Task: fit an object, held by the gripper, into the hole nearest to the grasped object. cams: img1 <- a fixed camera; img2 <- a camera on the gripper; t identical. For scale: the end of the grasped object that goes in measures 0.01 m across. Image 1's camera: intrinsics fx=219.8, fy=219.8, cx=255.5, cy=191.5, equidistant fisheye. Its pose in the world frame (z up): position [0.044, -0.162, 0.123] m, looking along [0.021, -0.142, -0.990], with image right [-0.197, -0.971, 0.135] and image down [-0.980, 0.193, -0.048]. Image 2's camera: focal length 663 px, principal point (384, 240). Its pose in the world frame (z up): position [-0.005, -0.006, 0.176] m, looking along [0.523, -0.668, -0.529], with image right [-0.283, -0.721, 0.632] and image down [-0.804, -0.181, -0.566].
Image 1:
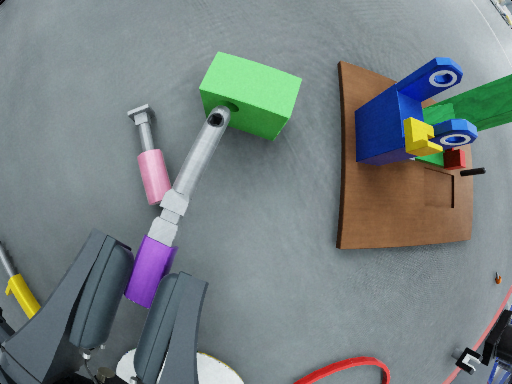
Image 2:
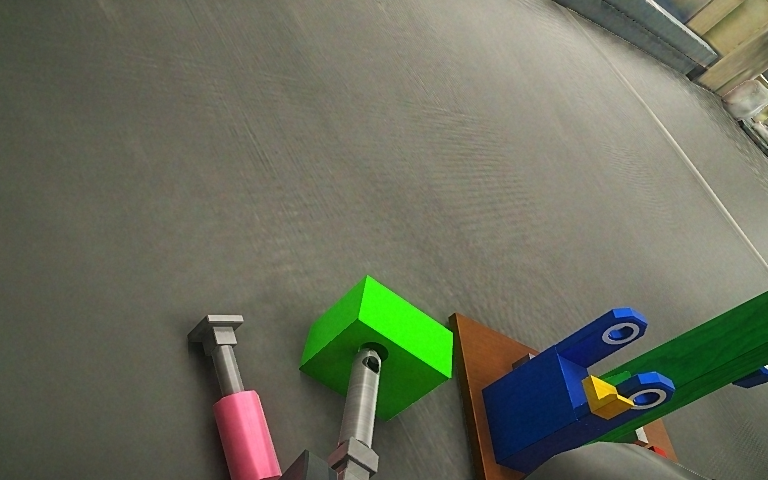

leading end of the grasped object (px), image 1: (224, 109)
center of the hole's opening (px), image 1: (228, 106)
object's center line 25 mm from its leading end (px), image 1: (201, 152)
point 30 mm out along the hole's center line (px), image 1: (205, 163)
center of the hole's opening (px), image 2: (373, 352)
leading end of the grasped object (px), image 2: (367, 355)
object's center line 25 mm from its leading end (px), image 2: (360, 403)
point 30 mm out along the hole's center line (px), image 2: (361, 420)
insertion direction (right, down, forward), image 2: [0.11, -0.61, 0.79]
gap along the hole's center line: 2 mm
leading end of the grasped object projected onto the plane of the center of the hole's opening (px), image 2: (368, 351)
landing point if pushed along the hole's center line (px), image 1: (225, 106)
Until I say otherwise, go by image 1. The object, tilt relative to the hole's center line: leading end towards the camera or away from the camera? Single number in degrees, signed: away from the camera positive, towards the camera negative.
8
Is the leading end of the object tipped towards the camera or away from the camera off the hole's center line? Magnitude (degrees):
away, 8 degrees
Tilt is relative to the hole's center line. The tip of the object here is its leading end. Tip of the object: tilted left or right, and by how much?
Right by 5°
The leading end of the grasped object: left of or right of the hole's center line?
left
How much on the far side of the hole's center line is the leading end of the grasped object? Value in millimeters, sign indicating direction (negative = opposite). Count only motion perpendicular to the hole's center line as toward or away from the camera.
1
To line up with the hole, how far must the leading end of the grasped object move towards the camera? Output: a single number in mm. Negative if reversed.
1
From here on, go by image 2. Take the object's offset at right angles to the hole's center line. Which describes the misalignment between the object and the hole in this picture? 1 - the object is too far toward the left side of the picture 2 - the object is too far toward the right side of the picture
1
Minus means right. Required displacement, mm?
-2 mm
